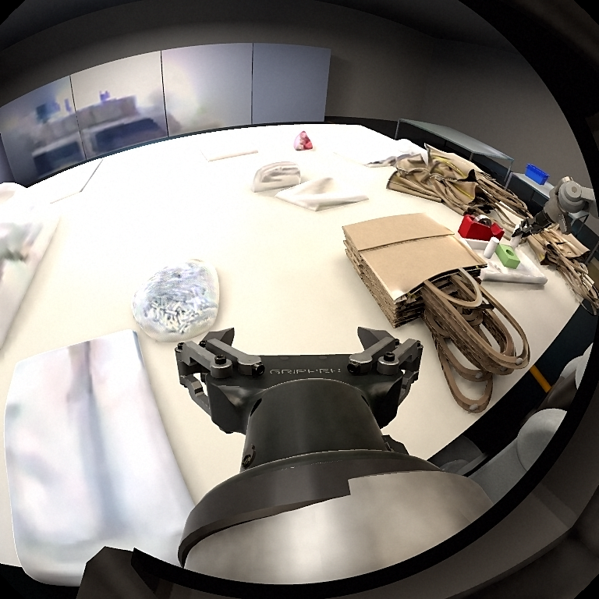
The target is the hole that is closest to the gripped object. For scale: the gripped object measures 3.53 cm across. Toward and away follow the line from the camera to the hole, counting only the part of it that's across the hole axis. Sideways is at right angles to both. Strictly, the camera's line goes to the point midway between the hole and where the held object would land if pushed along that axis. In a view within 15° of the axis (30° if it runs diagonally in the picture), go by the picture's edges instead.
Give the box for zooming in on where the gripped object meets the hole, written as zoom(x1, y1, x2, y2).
zoom(460, 200, 560, 300)
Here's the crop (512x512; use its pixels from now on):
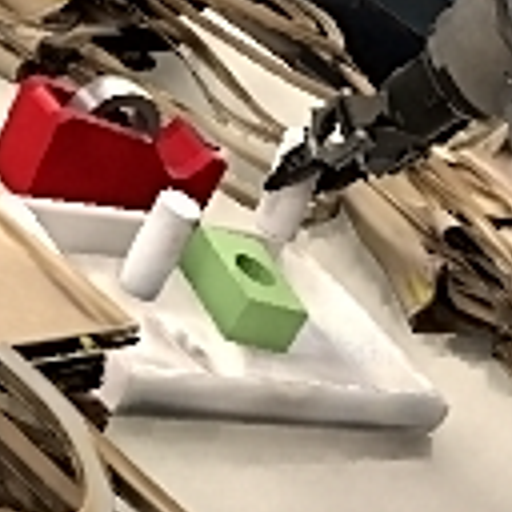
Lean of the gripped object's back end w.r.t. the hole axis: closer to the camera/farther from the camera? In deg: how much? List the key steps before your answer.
If it were straight, the gripped object would be seen about 69° from end-on
It's seen about 75° from end-on
Its back end leans 75 - 69 = 6° farther from the camera, so its bottom points closer to the camera
Final answer: farther, 6°
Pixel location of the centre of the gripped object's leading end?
(273, 231)
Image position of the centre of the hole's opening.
(255, 270)
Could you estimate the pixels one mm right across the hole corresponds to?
1.3
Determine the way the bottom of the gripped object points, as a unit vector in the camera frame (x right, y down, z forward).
[-0.04, 0.79, 0.61]
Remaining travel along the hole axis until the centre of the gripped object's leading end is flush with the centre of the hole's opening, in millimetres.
Can't tell exactly from this far: about 0 to 109 mm. A closer look would settle it.
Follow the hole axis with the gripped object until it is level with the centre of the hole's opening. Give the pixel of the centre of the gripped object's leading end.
(252, 268)
